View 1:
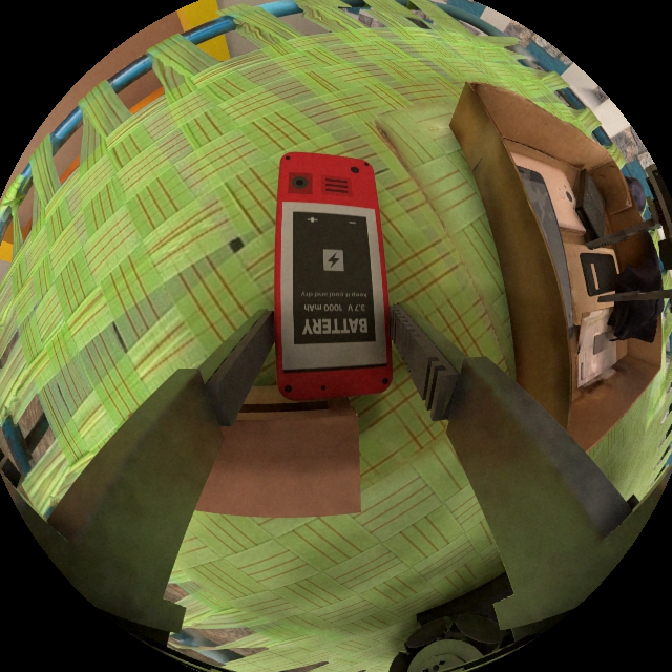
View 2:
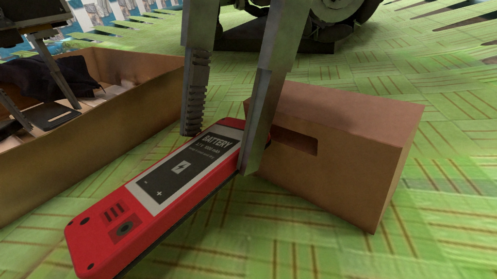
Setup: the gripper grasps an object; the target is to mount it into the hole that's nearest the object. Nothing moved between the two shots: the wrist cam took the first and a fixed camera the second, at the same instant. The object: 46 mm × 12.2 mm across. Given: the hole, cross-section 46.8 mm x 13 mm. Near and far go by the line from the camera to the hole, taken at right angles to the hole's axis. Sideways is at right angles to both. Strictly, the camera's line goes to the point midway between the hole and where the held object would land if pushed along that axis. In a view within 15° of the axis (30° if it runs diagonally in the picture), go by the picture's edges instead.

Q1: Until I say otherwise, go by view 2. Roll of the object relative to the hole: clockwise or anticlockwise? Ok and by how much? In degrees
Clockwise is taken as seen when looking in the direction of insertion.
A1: anticlockwise, 9°
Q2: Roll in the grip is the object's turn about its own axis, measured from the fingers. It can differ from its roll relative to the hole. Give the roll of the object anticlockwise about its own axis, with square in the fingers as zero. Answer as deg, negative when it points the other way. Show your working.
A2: Across its leading end, its midline runs from [245, 119] to [250, 134]
Square in the fingers, that would run from [247, 119] to [249, 133]
So it's rolled about 14° anticlockwise
Final answer: 14
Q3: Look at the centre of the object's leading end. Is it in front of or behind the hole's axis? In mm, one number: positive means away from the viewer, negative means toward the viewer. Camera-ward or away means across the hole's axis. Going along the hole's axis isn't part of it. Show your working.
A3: View 2: leading end at [248, 126], hole at [283, 135]
View 1: leading end at [335, 395], hole at [271, 407]
Let g be the gap along the axis, d the offset away from view 2's camera, and s the offset downward in view 2
s ≈ -18.8 mm
In view 2 it looks 13.7 mm out along the axis: 0.75 g + 0.65 d + 0.06 s = 13.7
In view 1 it looks 25.8 mm across the axis (right is positive): 0.83 d - 0.56 s = 25.8
Solving: g = 3.8 mm, d = 18.4 mm
Final answer: 18.4
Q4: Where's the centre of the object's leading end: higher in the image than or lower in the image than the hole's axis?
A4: higher
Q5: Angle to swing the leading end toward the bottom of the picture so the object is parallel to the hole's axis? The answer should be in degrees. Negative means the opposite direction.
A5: 1
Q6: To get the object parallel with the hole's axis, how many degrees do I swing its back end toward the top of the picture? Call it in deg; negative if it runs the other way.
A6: 1
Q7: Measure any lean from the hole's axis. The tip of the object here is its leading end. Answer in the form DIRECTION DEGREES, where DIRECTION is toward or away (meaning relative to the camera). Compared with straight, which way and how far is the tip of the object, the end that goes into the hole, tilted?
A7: toward 3
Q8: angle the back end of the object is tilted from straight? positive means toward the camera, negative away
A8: -3°
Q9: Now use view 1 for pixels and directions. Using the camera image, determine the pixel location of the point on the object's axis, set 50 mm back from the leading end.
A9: [330, 273]
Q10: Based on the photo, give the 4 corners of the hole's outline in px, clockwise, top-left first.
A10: [212, 412], [223, 404], [328, 400], [330, 409]
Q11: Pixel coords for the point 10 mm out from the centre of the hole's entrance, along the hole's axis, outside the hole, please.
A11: [269, 383]
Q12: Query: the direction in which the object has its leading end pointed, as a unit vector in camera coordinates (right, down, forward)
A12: [0.04, 1.00, -0.06]
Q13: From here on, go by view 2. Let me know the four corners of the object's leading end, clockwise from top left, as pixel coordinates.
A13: [227, 115], [268, 123], [273, 139], [232, 129]
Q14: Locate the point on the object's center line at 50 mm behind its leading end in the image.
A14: [190, 171]
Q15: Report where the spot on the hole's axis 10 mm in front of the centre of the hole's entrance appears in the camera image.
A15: [273, 144]
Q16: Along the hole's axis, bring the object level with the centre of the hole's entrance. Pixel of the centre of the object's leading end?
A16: [251, 124]
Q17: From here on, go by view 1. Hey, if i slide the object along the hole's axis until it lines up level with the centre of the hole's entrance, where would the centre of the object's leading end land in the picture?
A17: [336, 404]
